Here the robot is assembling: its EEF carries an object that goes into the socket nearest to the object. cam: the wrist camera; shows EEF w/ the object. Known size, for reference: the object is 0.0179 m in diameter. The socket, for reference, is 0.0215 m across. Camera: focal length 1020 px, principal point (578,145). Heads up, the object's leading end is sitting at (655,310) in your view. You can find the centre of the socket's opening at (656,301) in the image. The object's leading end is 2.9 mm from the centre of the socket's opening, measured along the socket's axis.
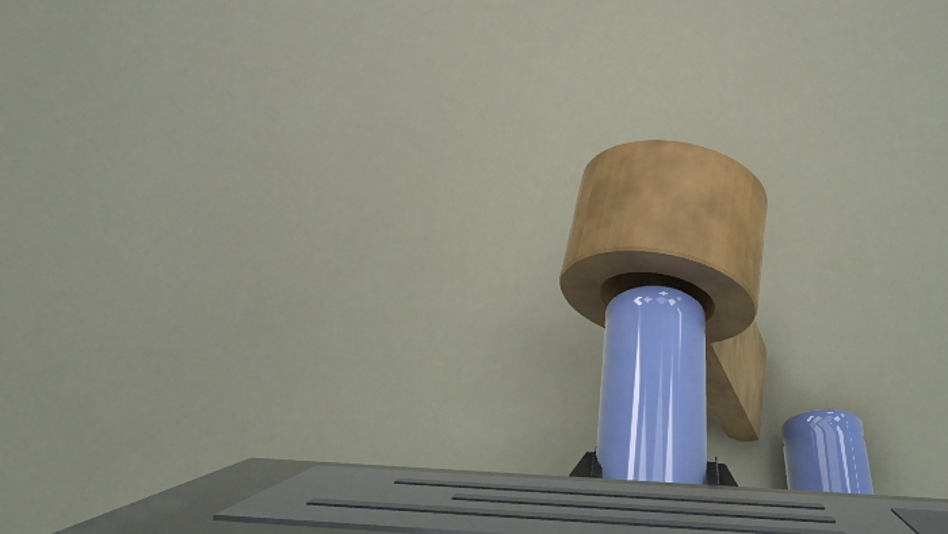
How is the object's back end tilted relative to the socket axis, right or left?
Right

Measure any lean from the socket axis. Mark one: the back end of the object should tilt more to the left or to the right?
left

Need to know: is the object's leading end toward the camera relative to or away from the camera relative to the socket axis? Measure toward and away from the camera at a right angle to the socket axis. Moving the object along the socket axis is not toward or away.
Toward

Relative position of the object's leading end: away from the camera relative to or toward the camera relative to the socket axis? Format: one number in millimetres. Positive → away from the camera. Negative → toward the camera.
-2

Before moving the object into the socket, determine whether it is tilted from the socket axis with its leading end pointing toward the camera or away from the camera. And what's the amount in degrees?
Away, 8°

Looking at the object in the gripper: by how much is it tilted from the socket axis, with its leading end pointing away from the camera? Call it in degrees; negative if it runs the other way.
8

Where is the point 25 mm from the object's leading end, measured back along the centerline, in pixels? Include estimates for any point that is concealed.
(651,438)

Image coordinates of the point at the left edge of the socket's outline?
(599,291)

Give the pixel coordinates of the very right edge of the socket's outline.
(714,311)

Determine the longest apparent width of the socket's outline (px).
117 px

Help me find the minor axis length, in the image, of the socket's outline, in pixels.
53 px

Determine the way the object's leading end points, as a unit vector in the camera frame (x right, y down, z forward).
[0.08, -0.73, 0.67]

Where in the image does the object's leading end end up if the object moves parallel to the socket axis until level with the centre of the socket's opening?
(657,296)
